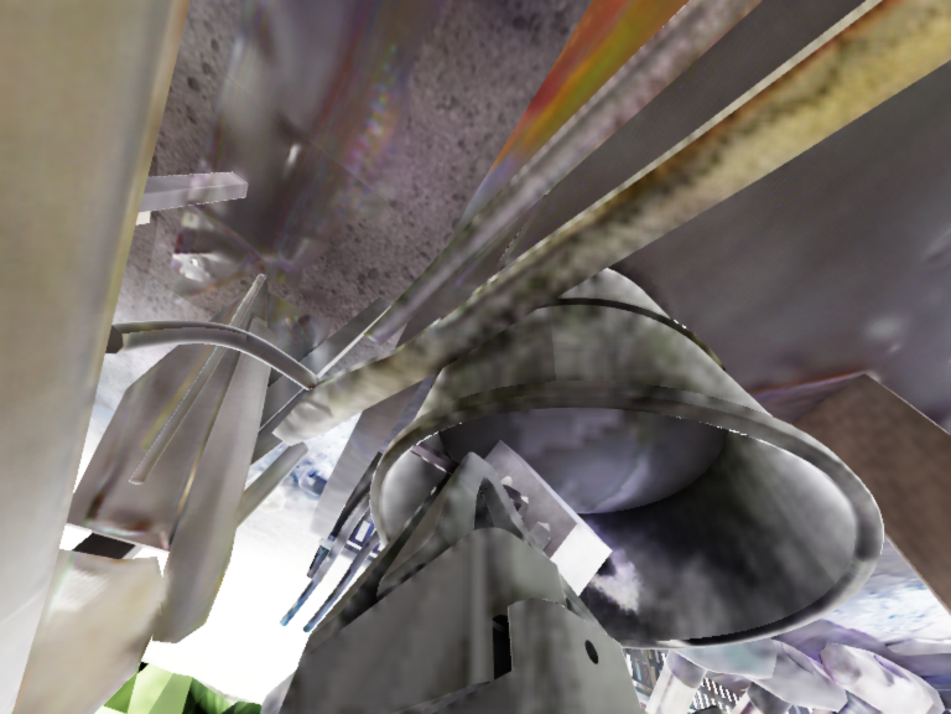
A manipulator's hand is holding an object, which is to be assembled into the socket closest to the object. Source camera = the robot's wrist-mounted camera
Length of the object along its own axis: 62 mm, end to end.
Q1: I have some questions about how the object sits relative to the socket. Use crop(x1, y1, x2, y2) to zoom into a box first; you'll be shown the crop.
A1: crop(440, 410, 600, 570)
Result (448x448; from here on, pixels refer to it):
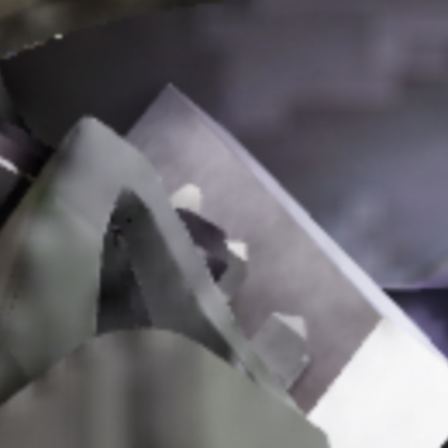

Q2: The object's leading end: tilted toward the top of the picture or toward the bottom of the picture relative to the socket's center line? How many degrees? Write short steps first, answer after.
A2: Leading end at x=205, y=261
30 mm back along its center line: x=72, y=183
If it were straight, that would be at x=76, y=161
The difference has a component of 19.7 px toward the bottom of the picture
At about 6.55 px/mm, that's 19.7 / 6.55 = 3.0 mm
Its back end leans asin(3.0 / 30) = 6° that way, so its leading end points toward the top of the picture
Answer: up, 6 deg

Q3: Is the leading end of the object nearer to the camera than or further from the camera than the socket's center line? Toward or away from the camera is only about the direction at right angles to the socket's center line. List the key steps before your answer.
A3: Leading end at x=205, y=261, socket at x=220, y=274
Gap along the axis ≈ 9.5 mm
Pushed straight in, it lands at x=243, y=291
Its miss has a component of 28.6 px nearer to the camera
Scale that way ≈ 3.58 px/mm
Offset = 28.6 / 3.58 = 8.0 mm
Answer: nearer

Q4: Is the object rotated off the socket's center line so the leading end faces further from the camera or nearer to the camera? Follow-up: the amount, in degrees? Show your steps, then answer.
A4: Leading end at x=205, y=261
30 mm back along its center line: x=72, y=183
If it were straight, that would be at x=76, y=161
The difference has a component of 7.4 px nearer to the camera
At about 2.7 px/mm, that's 7.4 / 2.7 = 2.7 mm
Its back end leans asin(2.7 / 30) = 5° that way, so its leading end points further from the camera
Answer: further, 5 deg

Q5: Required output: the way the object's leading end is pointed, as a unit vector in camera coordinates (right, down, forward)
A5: [0.74, 0.57, 0.35]
